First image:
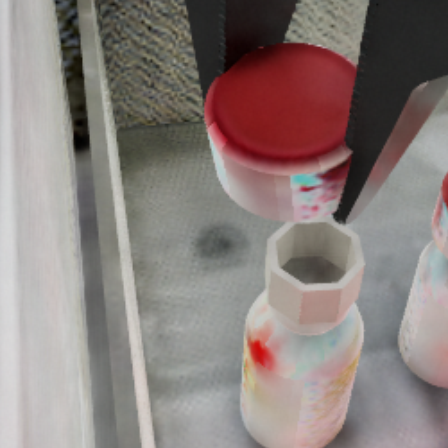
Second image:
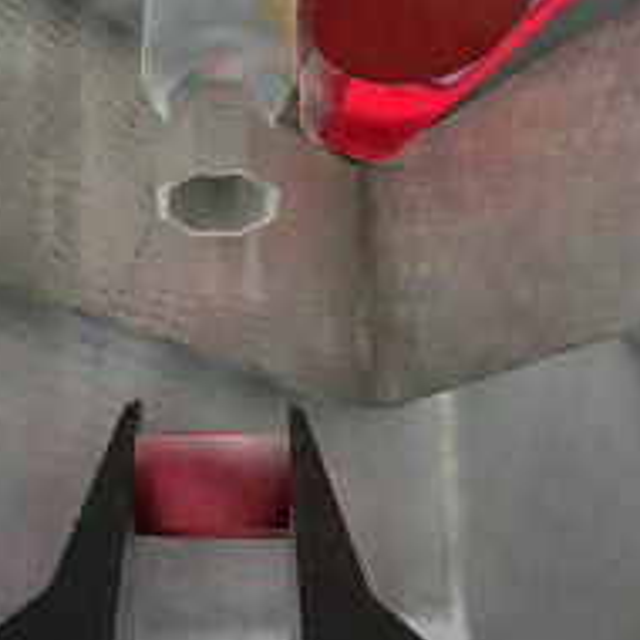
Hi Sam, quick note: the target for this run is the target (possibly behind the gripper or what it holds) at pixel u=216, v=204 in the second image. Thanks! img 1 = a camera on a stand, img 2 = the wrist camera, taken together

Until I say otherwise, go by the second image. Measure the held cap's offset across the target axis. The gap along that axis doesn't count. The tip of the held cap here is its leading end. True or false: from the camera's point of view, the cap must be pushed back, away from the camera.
False

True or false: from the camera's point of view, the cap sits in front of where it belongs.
False

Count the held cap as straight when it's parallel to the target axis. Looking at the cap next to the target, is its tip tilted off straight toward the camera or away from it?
Its tip is tilted off toward the camera.

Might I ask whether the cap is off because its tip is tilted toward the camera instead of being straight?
Yes
